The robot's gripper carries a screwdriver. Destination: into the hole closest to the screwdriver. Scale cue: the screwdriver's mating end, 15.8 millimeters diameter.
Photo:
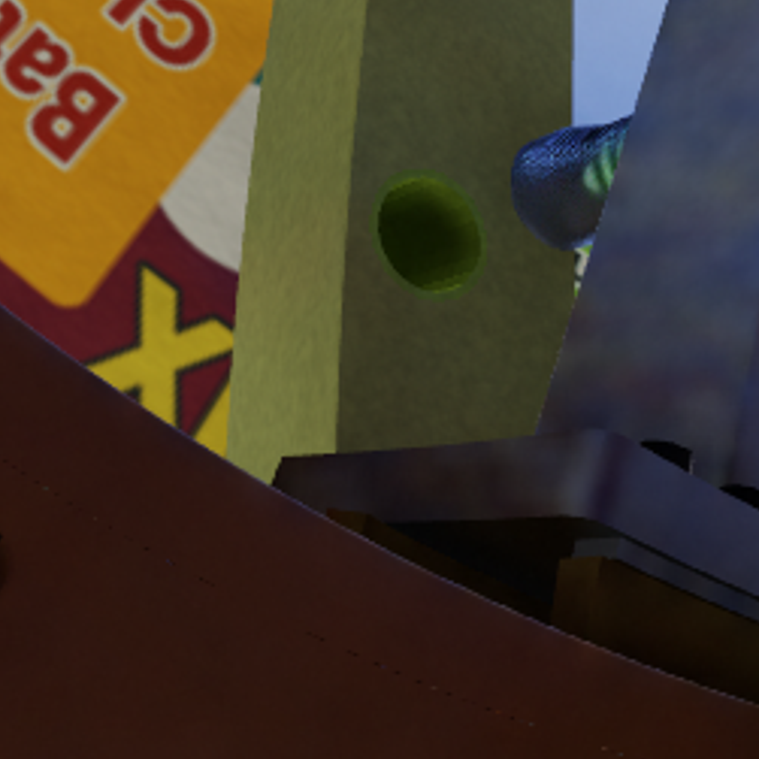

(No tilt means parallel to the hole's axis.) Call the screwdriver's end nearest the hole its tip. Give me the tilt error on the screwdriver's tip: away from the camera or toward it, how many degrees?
Toward the camera, 8°
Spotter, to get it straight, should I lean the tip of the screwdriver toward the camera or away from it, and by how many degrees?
Away from the camera, 8°
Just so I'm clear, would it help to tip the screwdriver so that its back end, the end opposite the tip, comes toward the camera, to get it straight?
Yes
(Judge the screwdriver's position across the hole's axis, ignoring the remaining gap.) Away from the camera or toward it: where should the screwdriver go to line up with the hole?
Toward it
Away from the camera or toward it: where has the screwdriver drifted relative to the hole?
Away from it
